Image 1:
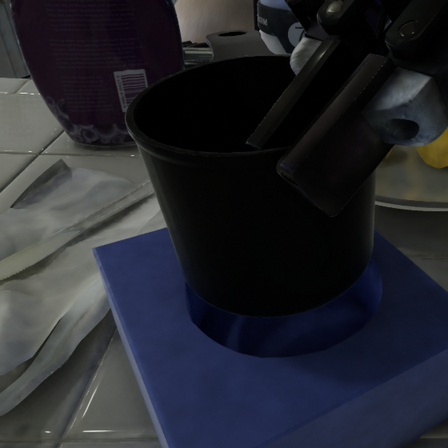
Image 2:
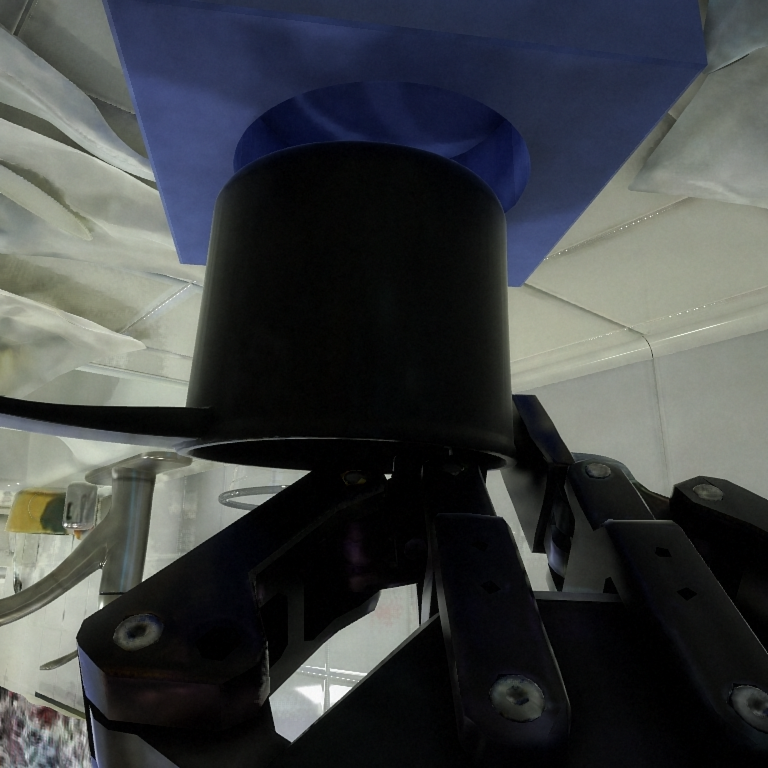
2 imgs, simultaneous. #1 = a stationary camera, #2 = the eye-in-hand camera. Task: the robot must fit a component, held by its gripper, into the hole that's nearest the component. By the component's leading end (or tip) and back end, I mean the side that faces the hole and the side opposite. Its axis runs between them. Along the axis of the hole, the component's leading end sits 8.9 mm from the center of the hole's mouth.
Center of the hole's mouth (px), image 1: (284, 281)
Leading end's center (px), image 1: (277, 254)
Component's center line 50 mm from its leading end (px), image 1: (262, 132)
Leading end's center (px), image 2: (360, 212)
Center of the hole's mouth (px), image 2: (382, 183)
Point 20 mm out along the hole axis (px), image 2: (381, 254)
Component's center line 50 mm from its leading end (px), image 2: (354, 409)
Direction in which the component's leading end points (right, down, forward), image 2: [0.02, -0.98, 0.22]
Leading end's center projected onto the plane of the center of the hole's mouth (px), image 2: (361, 180)
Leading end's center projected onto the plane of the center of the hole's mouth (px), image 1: (278, 272)
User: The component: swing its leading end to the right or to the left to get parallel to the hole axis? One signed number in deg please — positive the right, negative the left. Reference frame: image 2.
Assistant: -1
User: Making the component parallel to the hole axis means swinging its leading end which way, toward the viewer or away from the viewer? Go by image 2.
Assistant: Away
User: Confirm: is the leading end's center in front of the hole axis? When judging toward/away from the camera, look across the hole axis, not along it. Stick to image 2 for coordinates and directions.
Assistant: Yes
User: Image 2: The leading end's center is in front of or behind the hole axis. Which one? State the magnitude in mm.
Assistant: In front, 1.0 mm
